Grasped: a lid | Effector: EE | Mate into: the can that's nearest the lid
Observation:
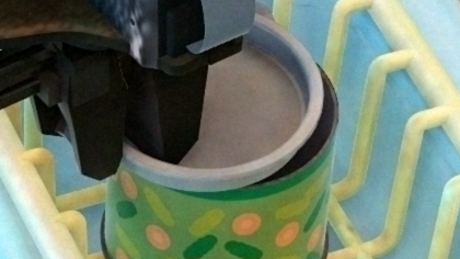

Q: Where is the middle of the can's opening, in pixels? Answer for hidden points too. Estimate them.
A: (224, 106)

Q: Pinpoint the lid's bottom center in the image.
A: (201, 113)

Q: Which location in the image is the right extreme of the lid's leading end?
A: (308, 121)

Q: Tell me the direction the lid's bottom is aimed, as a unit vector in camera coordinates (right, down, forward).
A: [-0.09, 0.66, 0.74]

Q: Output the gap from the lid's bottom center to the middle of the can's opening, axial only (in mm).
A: 5.2

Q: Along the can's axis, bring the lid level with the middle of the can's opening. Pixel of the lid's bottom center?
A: (200, 126)

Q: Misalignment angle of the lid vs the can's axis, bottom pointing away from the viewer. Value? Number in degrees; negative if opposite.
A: 1

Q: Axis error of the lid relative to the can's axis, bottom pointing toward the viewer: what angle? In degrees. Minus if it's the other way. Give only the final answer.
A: -1

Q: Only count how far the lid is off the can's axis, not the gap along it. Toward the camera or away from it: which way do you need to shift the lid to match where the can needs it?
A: Away

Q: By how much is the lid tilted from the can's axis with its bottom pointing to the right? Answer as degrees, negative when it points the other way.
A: 0
